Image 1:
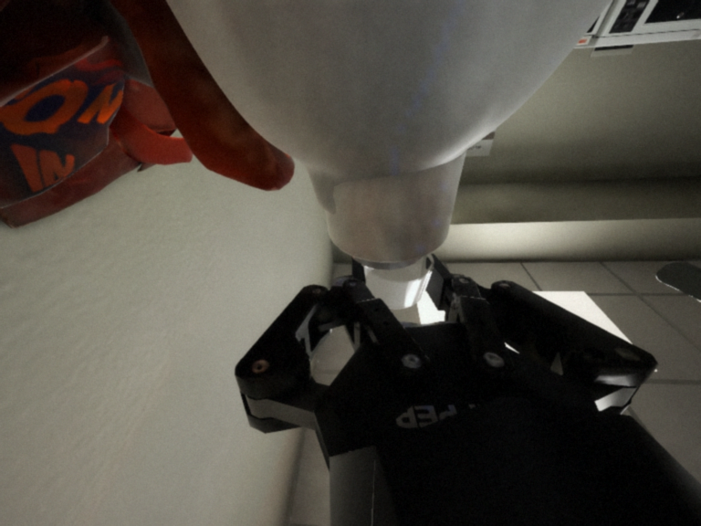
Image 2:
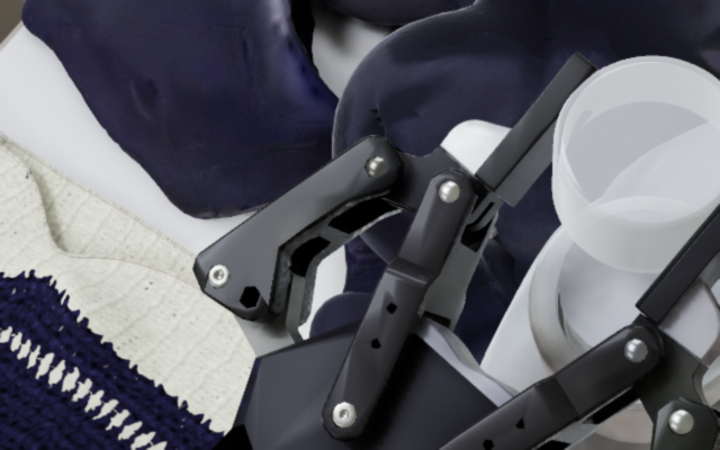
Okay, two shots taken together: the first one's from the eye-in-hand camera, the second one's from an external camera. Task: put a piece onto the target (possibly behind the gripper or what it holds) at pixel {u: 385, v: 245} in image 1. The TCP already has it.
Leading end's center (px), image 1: x=396, y=256
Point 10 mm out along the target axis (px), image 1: x=385, y=260
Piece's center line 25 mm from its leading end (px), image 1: x=392, y=284
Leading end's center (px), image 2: x=648, y=183
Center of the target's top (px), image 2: x=638, y=283
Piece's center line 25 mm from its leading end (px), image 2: x=650, y=141
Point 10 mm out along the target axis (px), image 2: x=636, y=269
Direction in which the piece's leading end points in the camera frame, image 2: [0.14, 0.36, 0.92]
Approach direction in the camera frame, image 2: [0.20, 0.38, 0.90]
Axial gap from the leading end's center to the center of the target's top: 20.6 mm
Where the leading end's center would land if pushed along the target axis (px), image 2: x=651, y=216
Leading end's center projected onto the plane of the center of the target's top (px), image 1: x=398, y=228
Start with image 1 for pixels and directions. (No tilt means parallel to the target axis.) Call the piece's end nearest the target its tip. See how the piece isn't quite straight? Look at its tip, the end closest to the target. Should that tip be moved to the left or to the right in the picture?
Left
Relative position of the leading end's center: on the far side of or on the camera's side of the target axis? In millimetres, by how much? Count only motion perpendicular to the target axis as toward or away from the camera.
Far side, 17.2 mm
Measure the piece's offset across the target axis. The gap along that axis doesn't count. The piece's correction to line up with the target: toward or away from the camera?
Toward
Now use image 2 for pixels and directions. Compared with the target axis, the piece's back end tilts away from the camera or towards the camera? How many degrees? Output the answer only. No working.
Towards, 1°
